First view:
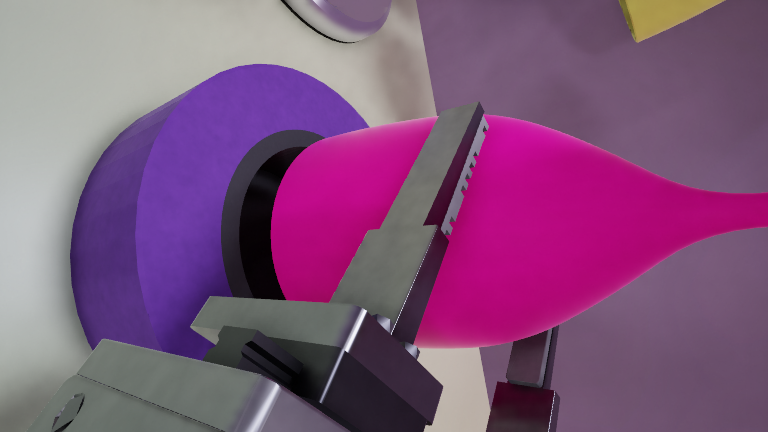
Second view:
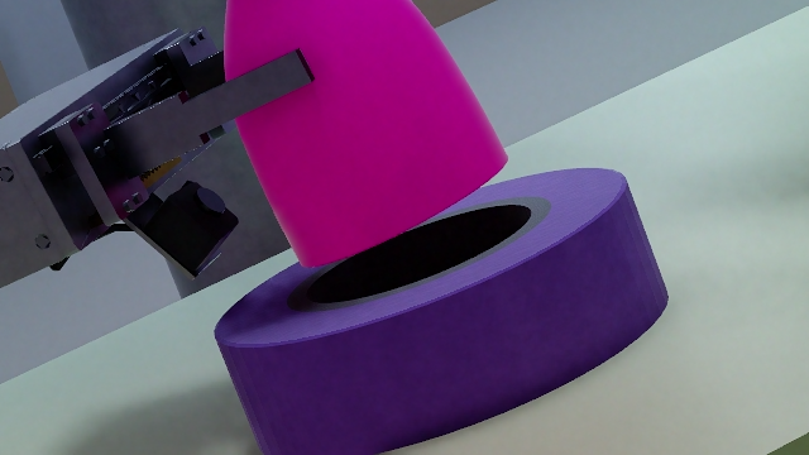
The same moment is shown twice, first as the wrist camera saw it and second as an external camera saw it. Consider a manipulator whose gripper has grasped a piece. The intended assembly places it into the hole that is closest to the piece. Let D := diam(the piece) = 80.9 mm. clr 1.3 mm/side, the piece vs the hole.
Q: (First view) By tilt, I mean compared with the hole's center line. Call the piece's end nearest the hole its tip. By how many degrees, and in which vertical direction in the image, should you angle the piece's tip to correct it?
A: 5° down
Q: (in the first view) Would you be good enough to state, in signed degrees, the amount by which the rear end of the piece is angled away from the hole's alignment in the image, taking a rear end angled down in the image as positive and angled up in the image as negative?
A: +5°
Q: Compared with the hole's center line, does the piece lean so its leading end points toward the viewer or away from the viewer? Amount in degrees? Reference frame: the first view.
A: 5° away
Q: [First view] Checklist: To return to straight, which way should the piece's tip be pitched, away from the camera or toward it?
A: The tip should be pitched 5° toward the camera.
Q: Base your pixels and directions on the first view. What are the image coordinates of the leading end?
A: (352,237)
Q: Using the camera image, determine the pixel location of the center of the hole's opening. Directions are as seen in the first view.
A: (322,244)
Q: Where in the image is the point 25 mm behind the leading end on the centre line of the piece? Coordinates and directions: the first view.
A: (402,234)
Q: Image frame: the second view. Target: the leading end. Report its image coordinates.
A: (405,211)
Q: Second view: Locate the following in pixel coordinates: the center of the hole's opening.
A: (418,253)
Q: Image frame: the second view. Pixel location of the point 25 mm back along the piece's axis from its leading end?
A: (372,148)
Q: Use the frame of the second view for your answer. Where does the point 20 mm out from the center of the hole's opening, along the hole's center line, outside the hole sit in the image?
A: (398,200)
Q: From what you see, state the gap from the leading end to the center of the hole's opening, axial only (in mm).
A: 15.5
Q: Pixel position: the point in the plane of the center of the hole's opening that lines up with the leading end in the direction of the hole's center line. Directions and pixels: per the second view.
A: (420,252)
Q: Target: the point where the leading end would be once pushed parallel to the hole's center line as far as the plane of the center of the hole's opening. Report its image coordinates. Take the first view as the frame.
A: (324,242)
